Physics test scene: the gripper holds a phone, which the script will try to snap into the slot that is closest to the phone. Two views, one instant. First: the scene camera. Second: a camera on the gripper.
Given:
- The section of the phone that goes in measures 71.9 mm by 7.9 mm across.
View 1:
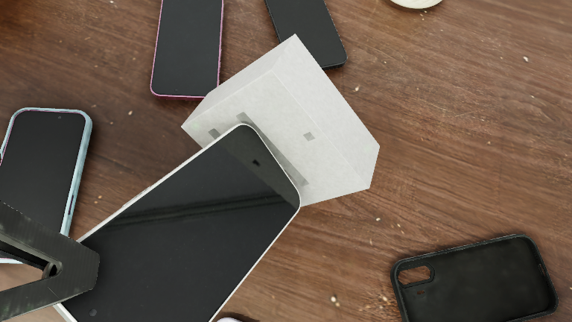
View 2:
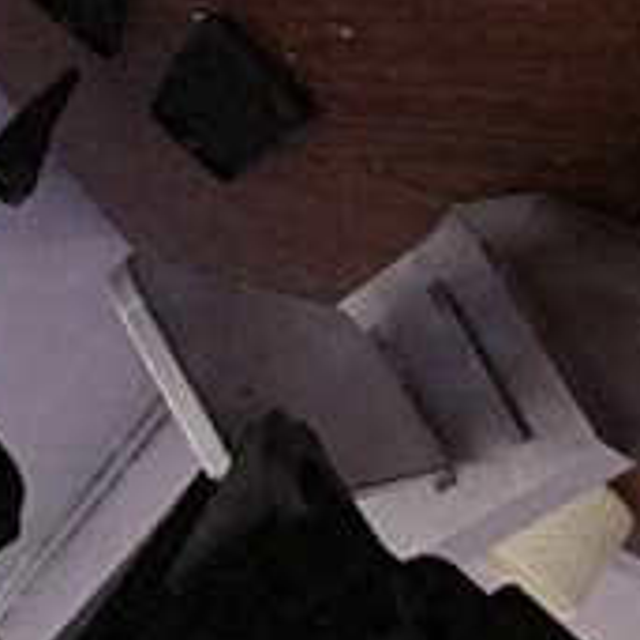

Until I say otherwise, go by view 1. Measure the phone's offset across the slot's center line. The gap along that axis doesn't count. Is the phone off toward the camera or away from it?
away
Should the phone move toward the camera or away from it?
toward
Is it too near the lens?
No
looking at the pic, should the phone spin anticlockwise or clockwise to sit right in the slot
clockwise
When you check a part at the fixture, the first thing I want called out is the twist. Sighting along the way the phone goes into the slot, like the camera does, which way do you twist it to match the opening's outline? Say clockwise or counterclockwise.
clockwise
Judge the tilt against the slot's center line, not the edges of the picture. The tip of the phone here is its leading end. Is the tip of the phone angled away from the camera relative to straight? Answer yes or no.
yes
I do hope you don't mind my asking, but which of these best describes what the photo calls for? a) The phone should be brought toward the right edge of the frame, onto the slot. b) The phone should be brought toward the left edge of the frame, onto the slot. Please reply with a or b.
b
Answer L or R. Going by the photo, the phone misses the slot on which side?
R
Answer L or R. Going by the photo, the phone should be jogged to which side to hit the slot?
L
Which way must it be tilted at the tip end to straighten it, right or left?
left
